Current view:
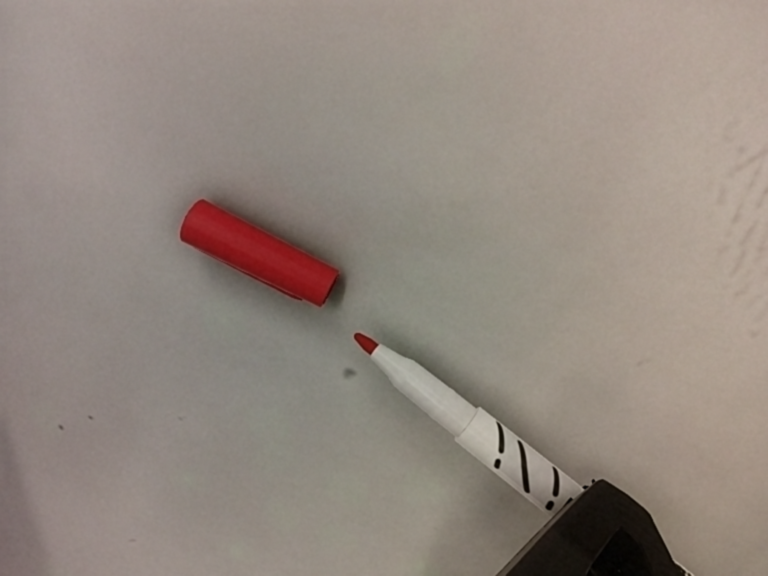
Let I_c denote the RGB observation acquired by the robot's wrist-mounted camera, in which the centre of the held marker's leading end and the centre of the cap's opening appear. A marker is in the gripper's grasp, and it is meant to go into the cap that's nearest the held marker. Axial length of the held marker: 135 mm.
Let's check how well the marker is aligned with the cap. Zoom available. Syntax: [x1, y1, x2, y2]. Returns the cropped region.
[270, 220, 470, 420]
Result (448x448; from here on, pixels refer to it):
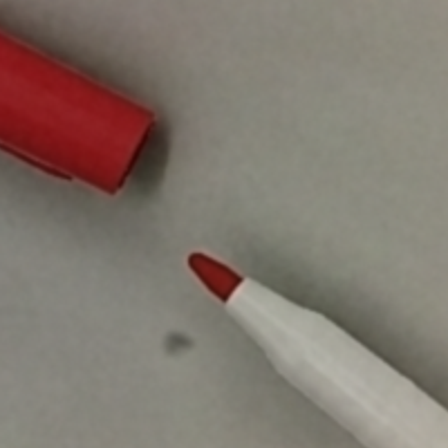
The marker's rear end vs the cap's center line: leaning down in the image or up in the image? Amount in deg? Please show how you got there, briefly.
Leading end at (189, 255)
30 mm back along its center line: (402, 424)
If it were straight, that would be at (427, 374)
The difference has a component of 54.6 px down in the image
At about 9.05 px/mm, that's 54.6 / 9.05 = 6.0 mm
Its rear end leans asin(6.0 / 30) = 12° that way, so its leading end points up in the image
Answer: Down, 12 degrees
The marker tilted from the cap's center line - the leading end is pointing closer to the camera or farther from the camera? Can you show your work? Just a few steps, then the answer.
If it were straight, the marker would be seen about 91° from end-on
It's seen about 83° from end-on
Its rear end leans 91 - 83 = 8° closer to the camera, so its leading end points farther from the camera
Answer: Farther
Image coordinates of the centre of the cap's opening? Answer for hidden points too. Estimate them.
(135, 155)
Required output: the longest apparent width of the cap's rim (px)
81 px
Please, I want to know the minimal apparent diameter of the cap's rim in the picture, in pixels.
4 px
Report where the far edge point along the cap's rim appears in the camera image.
(137, 157)
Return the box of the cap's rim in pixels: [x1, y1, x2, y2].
[117, 119, 154, 191]
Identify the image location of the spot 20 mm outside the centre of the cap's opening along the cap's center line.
(290, 232)
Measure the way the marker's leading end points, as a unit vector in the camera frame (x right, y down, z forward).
[-0.78, -0.61, 0.14]
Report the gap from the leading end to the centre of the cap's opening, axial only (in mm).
10.7 mm
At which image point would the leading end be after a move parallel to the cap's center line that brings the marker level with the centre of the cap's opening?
(104, 213)
